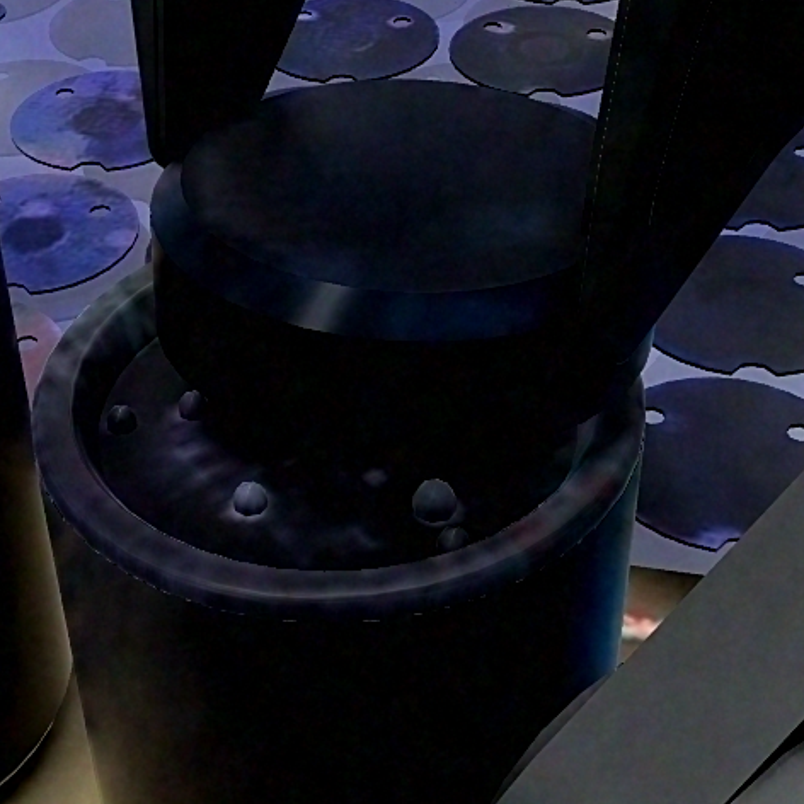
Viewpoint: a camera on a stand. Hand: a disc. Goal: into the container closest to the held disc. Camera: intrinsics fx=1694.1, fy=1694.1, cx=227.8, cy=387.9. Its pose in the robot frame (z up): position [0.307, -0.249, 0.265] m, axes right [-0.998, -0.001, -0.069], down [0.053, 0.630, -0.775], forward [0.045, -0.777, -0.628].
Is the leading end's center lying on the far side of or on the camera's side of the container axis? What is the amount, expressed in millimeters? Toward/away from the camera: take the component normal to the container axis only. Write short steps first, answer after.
Leading end at [401, 308], container at [333, 379]
Gap along the axis ≈ 5.7 mm
Pushed straight in, it lands at [401, 346]
Its miss has a component of 32.0 px away from the camera
Scale that way ≈ 5.2 px/mm
Offset = 32.0 / 5.2 = 6.2 mm
Answer: 6.2 mm to the far side
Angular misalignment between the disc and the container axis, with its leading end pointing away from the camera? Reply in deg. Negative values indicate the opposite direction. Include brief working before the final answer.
Leading end at [401, 308]
10 mm back along its center line: [404, 234]
If it were straight, that would be at [400, 238]
The difference has a component of 3.9 px away from the camera
At about 4.9 px/mm, that's 3.9 / 4.9 = 0.8 mm
Its top leans asin(0.8 / 10) = 5° that way, so its leading end points towards the camera
Answer: -5
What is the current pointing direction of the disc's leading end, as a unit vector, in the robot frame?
[0.05, 0.08, -1.00]
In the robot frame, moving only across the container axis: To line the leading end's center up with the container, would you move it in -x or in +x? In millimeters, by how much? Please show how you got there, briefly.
Move right ≈ -8.2 mm, along [-1.00, 0.05, 0.00]
Move away from the camera ≈ -6.2 mm, along [-0.05, -1.00, 0.00]
x: -8.2 × -1.0 + -6.2 × -0.05 = 8.5 mm
Answer: 8.5 mm +x
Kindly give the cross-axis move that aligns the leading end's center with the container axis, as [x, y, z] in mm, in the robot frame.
[8.5, 5.8, 0.0]
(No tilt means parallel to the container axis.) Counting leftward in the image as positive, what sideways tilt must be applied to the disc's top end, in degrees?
3°
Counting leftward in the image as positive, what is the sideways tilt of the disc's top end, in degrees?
-3°
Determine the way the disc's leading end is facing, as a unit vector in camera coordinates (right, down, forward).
[0.01, 0.82, 0.57]
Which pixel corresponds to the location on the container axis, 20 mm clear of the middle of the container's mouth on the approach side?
[327, 239]
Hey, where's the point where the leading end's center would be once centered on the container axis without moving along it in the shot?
[331, 341]
